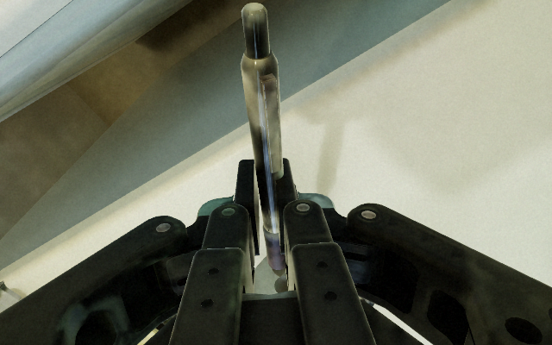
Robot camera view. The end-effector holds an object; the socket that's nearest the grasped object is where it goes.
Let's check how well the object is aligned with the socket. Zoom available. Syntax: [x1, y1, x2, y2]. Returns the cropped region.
[240, 240, 340, 340]
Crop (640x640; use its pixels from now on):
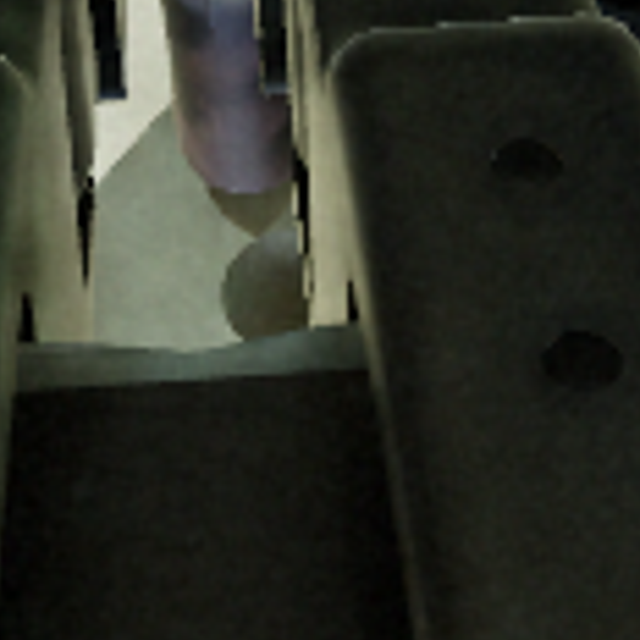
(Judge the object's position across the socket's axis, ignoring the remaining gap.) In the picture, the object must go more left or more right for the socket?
More right
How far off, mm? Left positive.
1.1 mm
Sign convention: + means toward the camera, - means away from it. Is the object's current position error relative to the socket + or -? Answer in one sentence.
The error is +.
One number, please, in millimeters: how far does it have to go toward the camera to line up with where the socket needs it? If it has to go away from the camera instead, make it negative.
-1.5 mm
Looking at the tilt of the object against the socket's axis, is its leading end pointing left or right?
Left
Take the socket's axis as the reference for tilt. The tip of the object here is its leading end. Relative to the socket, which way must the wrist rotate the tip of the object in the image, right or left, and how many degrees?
Right, 4.6 degrees
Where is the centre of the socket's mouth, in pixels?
(286, 291)
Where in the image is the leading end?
(255, 222)
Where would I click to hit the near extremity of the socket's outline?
(302, 353)
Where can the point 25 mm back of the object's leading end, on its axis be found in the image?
(242, 72)
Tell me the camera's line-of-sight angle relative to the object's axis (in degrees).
26.2°
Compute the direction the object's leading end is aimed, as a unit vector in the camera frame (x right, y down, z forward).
[0.05, 0.67, 0.74]
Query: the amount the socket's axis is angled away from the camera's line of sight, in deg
24.5°
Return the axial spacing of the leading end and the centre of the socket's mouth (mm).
17.9 mm
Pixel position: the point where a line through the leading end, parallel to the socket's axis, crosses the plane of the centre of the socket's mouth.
(278, 310)
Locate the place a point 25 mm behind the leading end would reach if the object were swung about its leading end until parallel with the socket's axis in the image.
(217, 77)
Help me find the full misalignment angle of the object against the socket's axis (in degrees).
4.6°
